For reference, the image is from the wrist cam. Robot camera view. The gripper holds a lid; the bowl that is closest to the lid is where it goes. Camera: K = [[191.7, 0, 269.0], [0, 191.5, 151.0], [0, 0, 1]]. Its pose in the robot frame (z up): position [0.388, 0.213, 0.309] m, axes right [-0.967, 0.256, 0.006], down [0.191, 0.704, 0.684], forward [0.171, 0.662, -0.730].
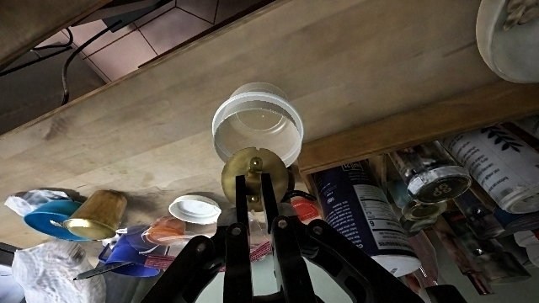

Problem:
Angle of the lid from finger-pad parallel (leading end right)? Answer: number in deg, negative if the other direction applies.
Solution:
+6
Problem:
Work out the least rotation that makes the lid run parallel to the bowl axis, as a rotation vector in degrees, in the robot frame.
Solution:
[-35, 11, 0]
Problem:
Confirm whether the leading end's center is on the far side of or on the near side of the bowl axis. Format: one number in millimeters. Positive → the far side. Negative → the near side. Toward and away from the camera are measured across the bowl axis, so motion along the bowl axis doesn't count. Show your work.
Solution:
Leading end at x=255, y=180, bowl at x=257, y=147
Gap along the axis ≈ 32.4 mm
Pushed straight in, it lands at x=256, y=154
Its miss has a component of 7.7 px to the far side
Scale that way ≈ 0.73 px/mm
Offset = 7.7 / 0.73 = 10.5 mm
So: +10.5
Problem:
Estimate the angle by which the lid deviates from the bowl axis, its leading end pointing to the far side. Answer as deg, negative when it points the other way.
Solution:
+37
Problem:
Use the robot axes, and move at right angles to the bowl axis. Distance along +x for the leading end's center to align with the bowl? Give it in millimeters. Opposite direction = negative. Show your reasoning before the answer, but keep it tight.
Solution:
Move right ≈ 0.5 mm, along [-0.94, 0.34, 0.00]
Move to the far side ≈ -10.5 mm, along [0.34, 0.94, 0.00]
x: 0.5 × -0.94 + -10.5 × 0.34 = -4.0 mm
So: -4.0
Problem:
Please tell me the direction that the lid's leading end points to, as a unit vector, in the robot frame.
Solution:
[0.18, 0.57, -0.80]
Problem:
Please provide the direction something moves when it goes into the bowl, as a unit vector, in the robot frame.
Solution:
[0.00, 0.00, -1.00]
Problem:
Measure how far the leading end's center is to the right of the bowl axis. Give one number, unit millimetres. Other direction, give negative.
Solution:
-0.5
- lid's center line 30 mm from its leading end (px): x=253, y=190
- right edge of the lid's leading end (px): x=288, y=181
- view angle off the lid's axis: 15 deg
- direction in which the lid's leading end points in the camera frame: [-0.04, -0.11, 0.99]
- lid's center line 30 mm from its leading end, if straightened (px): x=253, y=210
